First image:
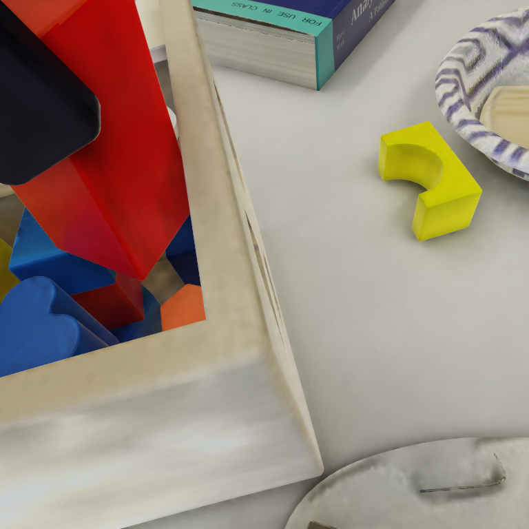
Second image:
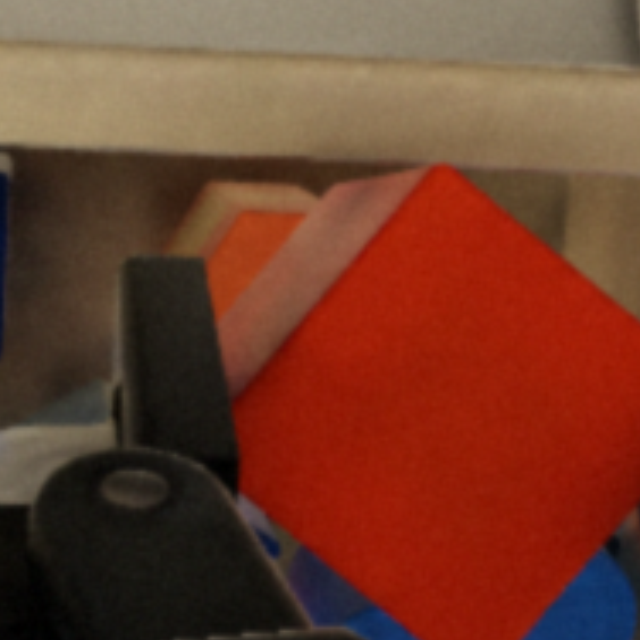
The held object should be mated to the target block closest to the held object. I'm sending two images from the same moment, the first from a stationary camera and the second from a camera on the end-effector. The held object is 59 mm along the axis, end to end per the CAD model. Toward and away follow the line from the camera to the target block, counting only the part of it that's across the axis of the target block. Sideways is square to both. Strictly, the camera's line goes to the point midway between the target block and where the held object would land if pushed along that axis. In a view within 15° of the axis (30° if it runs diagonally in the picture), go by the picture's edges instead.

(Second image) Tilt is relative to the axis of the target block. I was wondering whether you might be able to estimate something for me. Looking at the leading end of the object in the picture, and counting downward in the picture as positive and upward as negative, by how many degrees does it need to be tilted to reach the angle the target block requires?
-5.8°

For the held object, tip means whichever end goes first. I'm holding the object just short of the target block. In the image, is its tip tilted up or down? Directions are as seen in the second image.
Down
